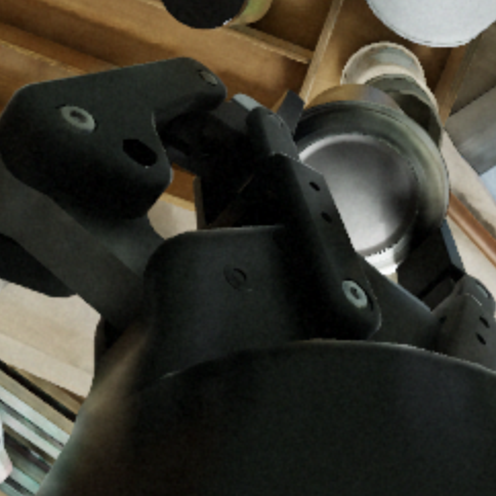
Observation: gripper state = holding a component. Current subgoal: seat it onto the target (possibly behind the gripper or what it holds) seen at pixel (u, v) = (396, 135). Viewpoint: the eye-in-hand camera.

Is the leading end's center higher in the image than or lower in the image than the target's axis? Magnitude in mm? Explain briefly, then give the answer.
Leading end at (351, 136), target at (396, 135)
Gap along the axis ≈ 6.9 mm
Pushed straight on, it lands at (352, 132)
Its miss has a component of 2.4 px up in the image
Scale that way ≈ 2.17 px/mm
Offset = 2.4 / 2.17 = 1.1 mm
Answer: 1.1 mm higher
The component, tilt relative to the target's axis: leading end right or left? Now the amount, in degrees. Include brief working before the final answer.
Leading end at (351, 136)
50 mm back along its center line: (349, 186)
If it were straight, that would be at (349, 174)
The difference has a component of 0.6 px right
At about 2.94 px/mm, that's 0.6 / 2.94 = 0.2 mm
Its tail end leans asin(0.2 / 50) = 0° that way
Answer: 0 deg
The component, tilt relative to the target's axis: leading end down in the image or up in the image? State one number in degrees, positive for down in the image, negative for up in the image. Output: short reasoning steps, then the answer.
Leading end at (351, 136)
50 mm back along its center line: (349, 186)
If it were straight, that would be at (349, 174)
The difference has a component of 12.0 px down in the image
At about 2.79 px/mm, that's 12.0 / 2.79 = 4.3 mm
Its tail end leans asin(4.3 / 50) = 5° that way, so its leading end points up in the image
Answer: -5
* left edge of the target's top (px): (348, 135)
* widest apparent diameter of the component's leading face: 111 px
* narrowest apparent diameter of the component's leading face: 104 px
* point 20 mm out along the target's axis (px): (399, 148)
